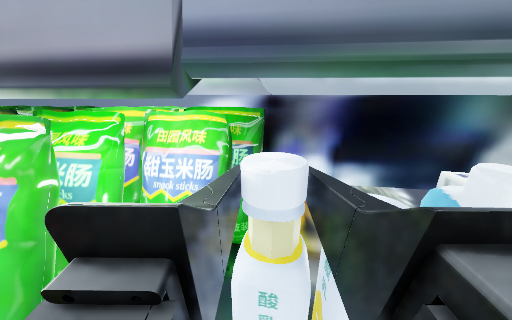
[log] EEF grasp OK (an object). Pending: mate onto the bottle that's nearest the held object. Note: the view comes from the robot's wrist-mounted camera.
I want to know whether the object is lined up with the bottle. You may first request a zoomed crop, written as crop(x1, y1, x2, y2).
crop(200, 110, 320, 230)
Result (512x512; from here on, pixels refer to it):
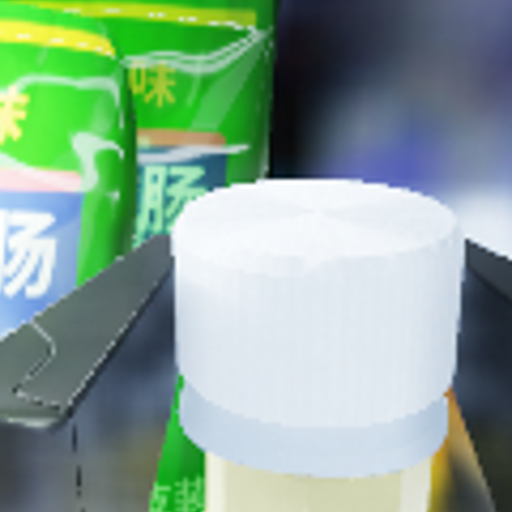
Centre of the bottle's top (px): (317, 414)
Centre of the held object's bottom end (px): (312, 395)
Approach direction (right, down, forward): [-0.01, 0.96, 0.29]
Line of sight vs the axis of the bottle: 59°
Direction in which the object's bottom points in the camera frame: [0.00, 0.96, 0.28]
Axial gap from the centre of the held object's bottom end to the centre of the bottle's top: 3 mm
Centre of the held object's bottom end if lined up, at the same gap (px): (318, 397)
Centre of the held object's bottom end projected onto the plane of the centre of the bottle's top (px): (311, 413)
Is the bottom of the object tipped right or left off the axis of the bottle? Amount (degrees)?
Right, 1°
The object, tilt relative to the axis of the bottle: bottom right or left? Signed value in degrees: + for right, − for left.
1
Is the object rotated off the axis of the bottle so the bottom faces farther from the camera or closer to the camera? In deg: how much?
0°
